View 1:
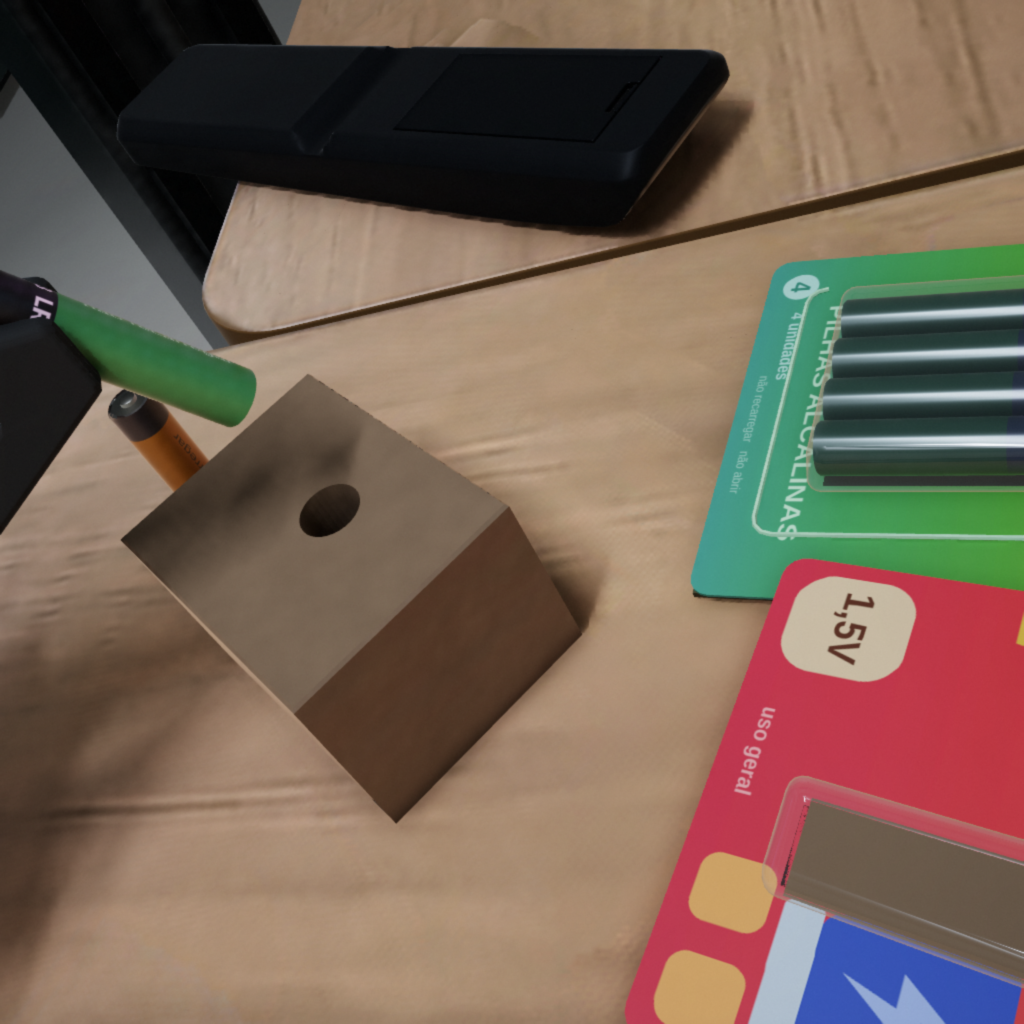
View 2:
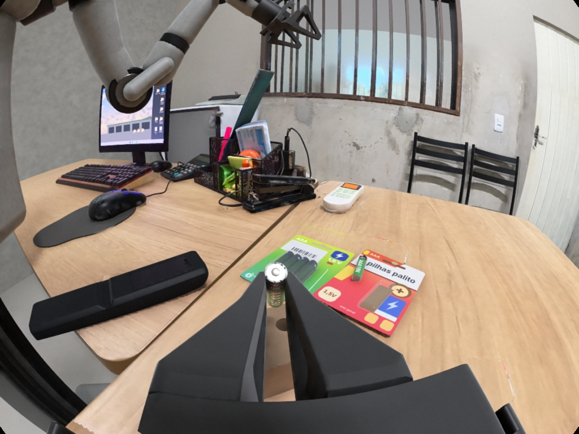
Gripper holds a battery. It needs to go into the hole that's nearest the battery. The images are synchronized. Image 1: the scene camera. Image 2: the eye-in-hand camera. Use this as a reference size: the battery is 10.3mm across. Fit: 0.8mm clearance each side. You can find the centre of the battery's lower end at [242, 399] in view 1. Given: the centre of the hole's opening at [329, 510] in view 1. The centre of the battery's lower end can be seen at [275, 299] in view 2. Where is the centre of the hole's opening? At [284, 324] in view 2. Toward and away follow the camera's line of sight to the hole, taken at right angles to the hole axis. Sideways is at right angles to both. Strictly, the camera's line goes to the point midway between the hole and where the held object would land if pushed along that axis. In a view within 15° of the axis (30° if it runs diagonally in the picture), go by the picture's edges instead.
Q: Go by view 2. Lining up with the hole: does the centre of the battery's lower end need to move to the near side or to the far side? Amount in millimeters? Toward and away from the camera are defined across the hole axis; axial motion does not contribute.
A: 2.4 mm to the far side
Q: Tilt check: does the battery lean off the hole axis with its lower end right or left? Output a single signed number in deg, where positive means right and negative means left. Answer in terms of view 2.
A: -1
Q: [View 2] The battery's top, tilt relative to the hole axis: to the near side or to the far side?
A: Near side
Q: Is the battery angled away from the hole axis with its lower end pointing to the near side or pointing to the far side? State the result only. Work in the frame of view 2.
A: Far side
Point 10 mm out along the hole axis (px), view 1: [303, 474]
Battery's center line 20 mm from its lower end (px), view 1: [130, 356]
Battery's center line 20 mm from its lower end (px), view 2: [275, 289]
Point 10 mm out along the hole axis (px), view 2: [285, 314]
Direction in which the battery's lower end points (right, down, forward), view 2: [-0.05, 0.57, 0.82]
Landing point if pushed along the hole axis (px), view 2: [275, 326]
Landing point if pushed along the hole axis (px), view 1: [311, 493]
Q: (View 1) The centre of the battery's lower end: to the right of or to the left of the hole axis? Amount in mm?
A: 0.8 mm left
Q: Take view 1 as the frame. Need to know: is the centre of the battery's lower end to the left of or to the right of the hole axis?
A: Left
